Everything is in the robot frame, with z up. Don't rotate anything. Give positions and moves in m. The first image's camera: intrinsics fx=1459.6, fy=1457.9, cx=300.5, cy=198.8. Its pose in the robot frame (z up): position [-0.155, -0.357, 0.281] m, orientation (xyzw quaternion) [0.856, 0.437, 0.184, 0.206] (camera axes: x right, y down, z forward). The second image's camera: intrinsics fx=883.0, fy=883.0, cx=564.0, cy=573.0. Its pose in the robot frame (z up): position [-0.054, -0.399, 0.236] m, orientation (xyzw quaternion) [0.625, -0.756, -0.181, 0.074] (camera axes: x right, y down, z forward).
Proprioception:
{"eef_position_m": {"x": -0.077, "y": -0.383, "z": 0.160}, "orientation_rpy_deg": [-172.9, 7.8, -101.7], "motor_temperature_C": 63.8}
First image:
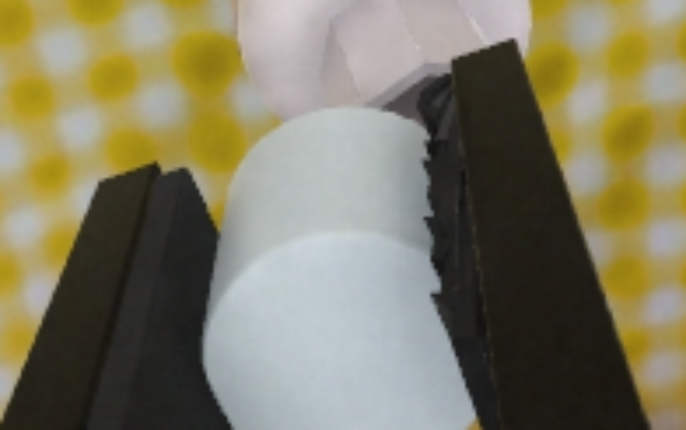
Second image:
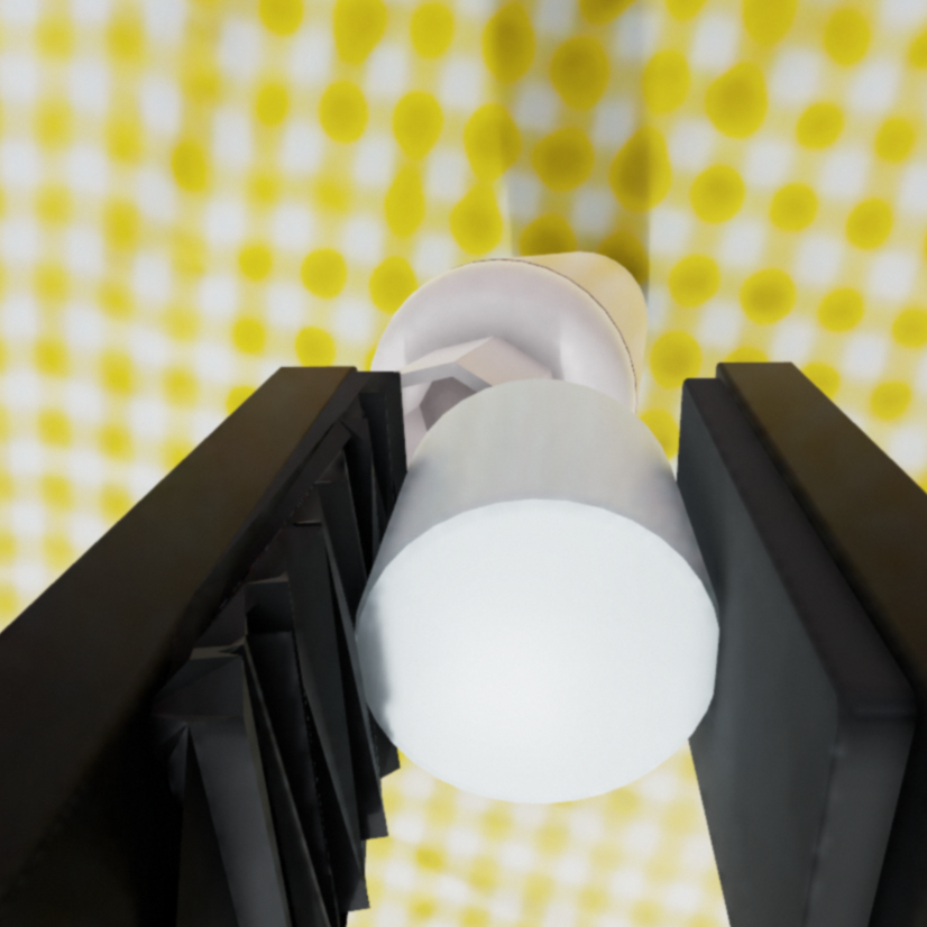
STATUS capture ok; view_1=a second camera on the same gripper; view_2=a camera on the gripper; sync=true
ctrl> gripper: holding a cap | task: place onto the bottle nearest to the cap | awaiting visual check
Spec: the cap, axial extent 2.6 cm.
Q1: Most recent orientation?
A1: [-172.9, 7.8, -101.7]
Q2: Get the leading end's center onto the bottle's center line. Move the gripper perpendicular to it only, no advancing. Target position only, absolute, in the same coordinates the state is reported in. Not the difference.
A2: {"x": -0.073, "y": -0.372, "z": 0.160}
